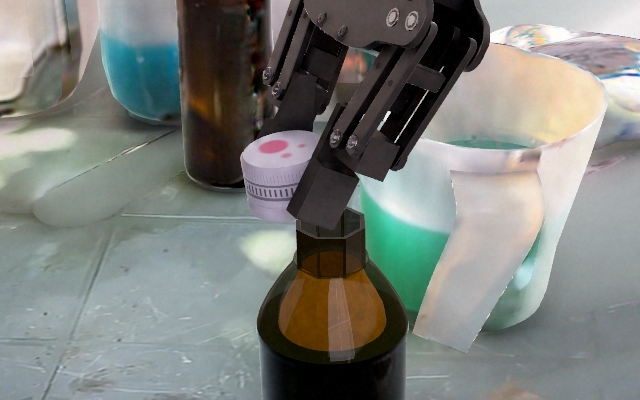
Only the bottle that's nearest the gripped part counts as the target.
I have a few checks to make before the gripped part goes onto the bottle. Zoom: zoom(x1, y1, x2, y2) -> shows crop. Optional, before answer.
zoom(180, 80, 430, 330)
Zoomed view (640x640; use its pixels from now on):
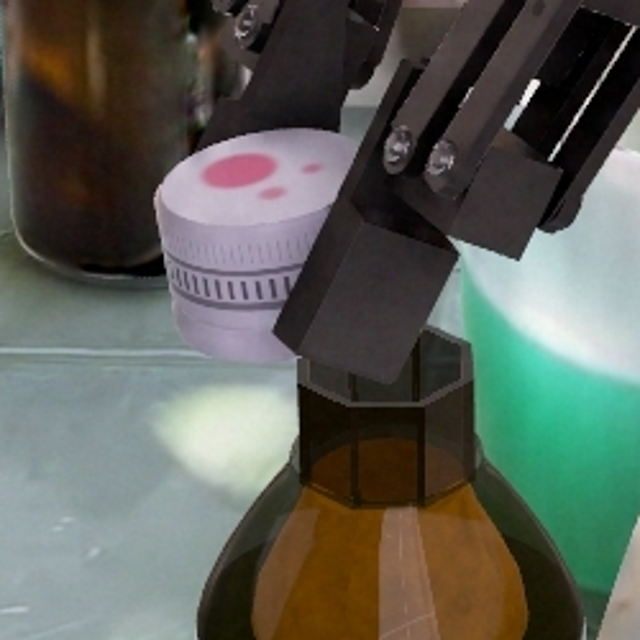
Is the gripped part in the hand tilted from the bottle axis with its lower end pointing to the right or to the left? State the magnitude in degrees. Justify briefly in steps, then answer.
Lower end at (289, 306)
10 mm back along its center line: (276, 236)
If it were straight, that would be at (286, 236)
The difference has a component of 10.3 px to the left
At about 7.97 px/mm, that's 10.3 / 7.97 = 1.3 mm
Its back end leans asin(1.3 / 10) = 7° that way, so its lower end points to the right
Answer: right, 7 degrees
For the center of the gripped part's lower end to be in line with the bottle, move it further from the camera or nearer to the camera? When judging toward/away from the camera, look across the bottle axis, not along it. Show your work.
Lower end at (289, 306), bottle at (386, 362)
Gap along the axis ≈ 3.8 mm
Pushed straight on, it lands at (289, 332)
Its miss has a component of 32.7 px further from the camera
Scale that way ≈ 3.86 px/mm
Offset = 32.7 / 3.86 = 8.5 mm
Answer: nearer
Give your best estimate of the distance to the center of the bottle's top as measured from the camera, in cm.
48.6 cm
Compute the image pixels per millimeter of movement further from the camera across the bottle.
3.9
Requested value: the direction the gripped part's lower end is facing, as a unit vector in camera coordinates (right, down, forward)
[0.15, 0.88, 0.46]
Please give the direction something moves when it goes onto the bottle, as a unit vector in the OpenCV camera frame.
[0.02, 0.88, 0.48]
